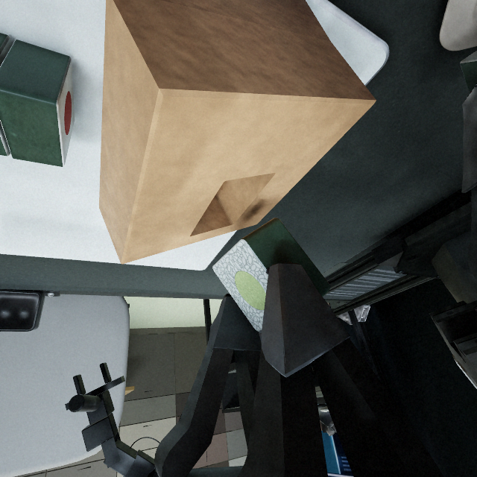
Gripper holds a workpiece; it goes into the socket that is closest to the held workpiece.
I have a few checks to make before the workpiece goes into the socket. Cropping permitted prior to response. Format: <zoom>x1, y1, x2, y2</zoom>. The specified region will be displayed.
<zoom>160, 150, 320, 310</zoom>
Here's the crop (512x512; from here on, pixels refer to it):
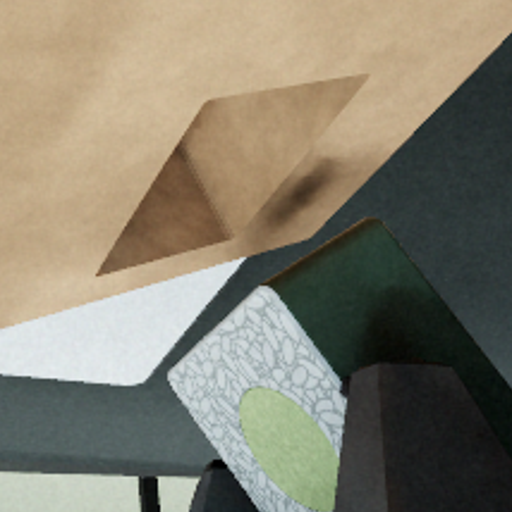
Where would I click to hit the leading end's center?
(261, 298)
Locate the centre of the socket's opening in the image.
(222, 183)
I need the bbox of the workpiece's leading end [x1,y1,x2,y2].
[162, 208, 377, 375]
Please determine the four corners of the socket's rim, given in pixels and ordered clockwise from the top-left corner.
(203, 100), (375, 71), (235, 238), (93, 278)
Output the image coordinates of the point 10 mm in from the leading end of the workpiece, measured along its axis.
(304, 357)
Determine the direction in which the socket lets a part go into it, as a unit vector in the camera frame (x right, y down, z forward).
[-0.45, -0.86, 0.24]
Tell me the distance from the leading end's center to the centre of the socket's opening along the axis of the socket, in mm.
13
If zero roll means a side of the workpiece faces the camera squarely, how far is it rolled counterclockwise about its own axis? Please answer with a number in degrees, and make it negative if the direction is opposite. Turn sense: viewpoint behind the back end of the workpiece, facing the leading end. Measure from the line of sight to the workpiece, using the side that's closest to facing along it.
-32.9
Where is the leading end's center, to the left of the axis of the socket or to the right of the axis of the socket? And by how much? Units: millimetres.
3 mm left
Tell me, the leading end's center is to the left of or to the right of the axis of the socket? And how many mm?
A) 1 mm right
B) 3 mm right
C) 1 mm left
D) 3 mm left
D
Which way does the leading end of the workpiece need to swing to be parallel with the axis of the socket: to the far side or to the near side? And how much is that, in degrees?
8.7 degrees to the far side
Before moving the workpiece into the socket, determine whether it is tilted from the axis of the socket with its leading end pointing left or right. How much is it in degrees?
8.2 degrees left
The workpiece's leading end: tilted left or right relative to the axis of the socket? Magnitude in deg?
8.2 degrees left
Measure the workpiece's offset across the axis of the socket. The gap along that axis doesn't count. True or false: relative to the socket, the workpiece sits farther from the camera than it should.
True
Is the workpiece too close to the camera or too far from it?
Too far
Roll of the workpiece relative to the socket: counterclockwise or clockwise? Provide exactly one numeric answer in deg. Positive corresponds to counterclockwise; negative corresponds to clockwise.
3.7
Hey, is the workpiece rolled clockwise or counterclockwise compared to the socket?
counterclockwise
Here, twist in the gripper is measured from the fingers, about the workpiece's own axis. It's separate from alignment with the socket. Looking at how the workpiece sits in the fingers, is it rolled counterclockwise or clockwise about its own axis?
counterclockwise
